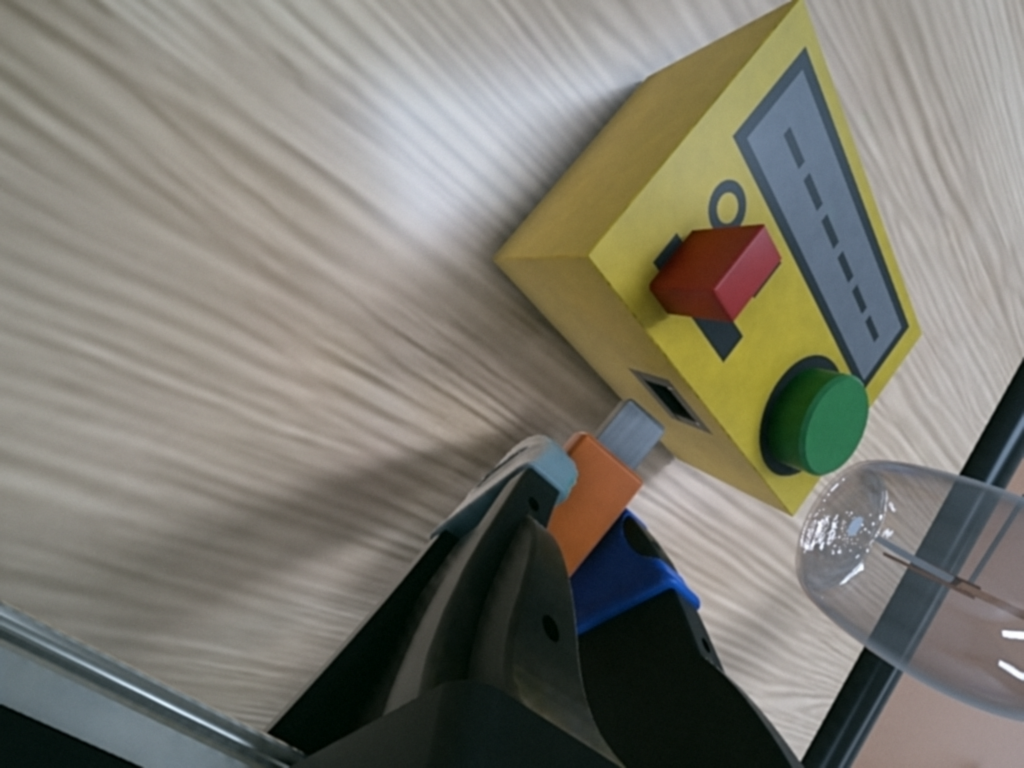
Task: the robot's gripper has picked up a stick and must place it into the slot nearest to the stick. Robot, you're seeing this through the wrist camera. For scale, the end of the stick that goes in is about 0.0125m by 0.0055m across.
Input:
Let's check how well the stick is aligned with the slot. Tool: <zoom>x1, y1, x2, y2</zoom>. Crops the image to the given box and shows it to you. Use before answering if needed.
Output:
<zoom>560, 330, 800, 570</zoom>
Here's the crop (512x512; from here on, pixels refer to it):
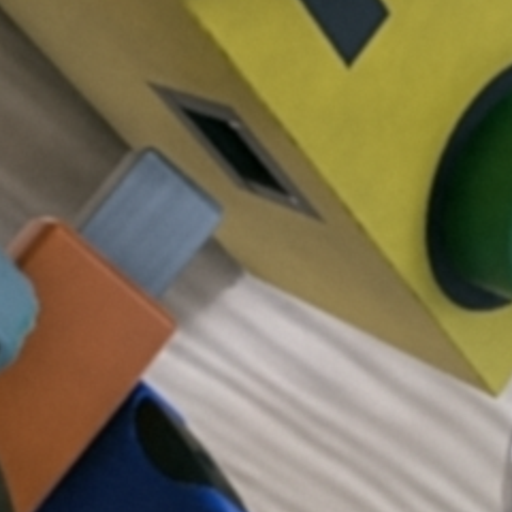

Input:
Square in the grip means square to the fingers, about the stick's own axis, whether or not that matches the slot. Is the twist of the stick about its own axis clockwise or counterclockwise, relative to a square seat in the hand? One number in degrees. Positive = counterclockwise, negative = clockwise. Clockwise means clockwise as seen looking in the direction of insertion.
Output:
14

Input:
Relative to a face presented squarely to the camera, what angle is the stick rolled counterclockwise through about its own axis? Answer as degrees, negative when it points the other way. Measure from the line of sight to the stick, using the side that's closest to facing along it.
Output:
-17

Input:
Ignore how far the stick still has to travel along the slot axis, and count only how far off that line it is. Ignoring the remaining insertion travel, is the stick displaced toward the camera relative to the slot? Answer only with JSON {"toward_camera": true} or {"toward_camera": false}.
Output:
{"toward_camera": true}

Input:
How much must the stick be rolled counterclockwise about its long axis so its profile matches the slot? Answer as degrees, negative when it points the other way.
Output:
-27

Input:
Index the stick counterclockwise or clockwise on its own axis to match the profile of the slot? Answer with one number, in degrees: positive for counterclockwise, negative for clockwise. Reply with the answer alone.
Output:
-27

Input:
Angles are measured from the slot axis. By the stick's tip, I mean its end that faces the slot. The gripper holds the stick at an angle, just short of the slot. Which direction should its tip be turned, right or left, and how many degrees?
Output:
Left, 2 degrees

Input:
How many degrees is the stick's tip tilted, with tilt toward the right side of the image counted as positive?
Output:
2°

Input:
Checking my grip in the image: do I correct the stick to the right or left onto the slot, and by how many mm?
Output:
Right, 3.1 mm

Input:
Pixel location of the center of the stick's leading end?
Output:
[182, 175]

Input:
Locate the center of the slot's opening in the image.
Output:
[234, 151]

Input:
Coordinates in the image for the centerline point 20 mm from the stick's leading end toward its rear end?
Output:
[77, 304]

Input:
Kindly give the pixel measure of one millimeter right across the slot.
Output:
8.5

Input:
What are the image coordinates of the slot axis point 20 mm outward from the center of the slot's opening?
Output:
[137, 279]

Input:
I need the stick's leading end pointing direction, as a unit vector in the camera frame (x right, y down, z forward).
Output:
[0.65, -0.76, 0.09]

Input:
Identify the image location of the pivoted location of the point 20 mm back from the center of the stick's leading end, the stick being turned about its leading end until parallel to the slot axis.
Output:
[81, 307]

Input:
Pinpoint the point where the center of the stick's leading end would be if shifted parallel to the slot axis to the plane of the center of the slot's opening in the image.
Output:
[217, 130]

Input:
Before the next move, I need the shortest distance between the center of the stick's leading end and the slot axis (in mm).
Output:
4.2 mm
